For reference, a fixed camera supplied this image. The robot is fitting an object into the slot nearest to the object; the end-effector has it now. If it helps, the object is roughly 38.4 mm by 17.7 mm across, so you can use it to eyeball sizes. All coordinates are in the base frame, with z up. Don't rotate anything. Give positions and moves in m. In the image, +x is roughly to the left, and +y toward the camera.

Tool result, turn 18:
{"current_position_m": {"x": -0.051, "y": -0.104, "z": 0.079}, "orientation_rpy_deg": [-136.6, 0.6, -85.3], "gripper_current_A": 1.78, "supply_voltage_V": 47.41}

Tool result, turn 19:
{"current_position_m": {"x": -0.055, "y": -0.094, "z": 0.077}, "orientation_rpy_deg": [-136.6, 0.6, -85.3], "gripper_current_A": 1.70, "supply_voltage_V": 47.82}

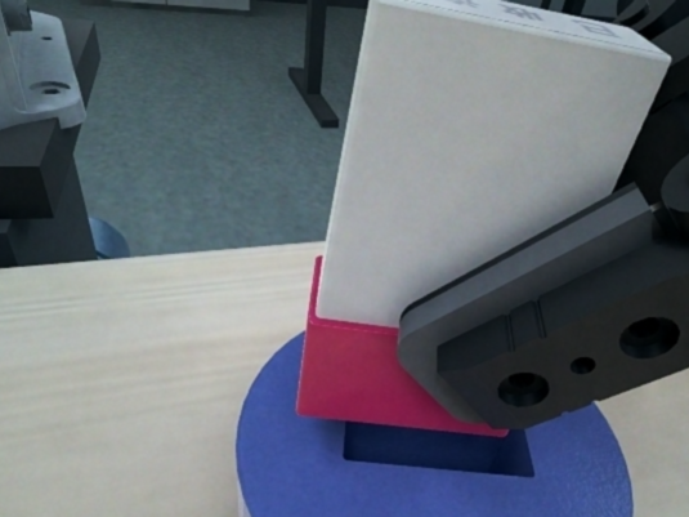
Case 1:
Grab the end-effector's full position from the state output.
{"x": -0.055, "y": -0.094, "z": 0.077}
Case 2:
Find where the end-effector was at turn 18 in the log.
{"x": -0.051, "y": -0.104, "z": 0.079}
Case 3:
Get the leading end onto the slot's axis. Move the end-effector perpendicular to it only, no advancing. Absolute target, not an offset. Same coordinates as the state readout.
{"x": -0.065, "y": -0.098, "z": 0.077}
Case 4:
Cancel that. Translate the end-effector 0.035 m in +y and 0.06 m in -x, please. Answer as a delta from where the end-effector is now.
{"x": -0.060, "y": 0.035, "z": 0.000}
